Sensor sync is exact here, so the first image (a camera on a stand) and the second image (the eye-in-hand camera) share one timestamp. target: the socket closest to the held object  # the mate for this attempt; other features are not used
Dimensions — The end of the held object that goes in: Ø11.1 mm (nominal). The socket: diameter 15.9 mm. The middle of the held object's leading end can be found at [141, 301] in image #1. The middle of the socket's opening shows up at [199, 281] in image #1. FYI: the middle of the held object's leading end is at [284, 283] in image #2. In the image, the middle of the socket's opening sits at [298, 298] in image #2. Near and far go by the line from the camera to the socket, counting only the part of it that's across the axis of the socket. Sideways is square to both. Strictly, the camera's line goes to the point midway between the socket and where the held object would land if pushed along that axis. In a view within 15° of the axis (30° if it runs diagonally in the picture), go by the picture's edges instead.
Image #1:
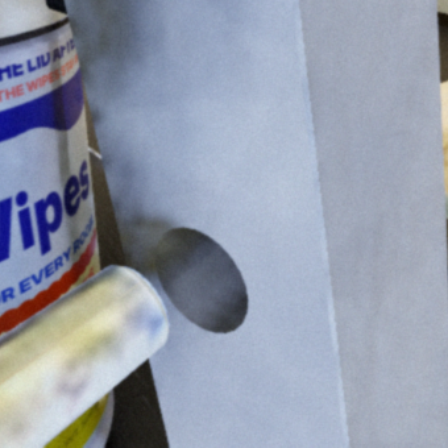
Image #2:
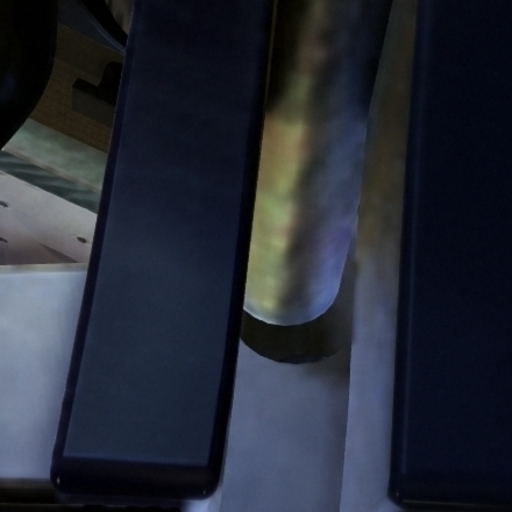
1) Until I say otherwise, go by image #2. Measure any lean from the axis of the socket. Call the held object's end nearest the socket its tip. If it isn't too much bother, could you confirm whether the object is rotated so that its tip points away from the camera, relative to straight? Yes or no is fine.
No

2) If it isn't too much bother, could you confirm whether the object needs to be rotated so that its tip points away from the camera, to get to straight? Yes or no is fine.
Yes

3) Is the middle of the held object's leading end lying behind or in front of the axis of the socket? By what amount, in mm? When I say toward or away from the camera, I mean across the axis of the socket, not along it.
in front, 3.5 mm

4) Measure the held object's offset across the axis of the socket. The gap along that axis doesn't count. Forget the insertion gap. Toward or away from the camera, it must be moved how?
Away from the camera
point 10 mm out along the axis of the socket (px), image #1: [146, 325]
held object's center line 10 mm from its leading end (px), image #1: [66, 357]
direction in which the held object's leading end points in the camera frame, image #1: [0.60, -0.37, 0.71]
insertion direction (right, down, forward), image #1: [0.52, -0.32, 0.79]
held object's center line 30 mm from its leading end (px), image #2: [315, 81]
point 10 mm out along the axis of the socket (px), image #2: [295, 254]
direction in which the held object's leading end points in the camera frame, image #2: [-0.16, 0.59, 0.79]
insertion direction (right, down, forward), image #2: [-0.04, 0.56, 0.83]
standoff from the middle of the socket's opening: 10.4 mm
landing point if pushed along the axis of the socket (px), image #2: [288, 327]
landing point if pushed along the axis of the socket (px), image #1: [197, 257]

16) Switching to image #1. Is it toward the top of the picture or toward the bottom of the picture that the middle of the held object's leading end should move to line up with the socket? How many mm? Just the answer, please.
down, 2.6 mm
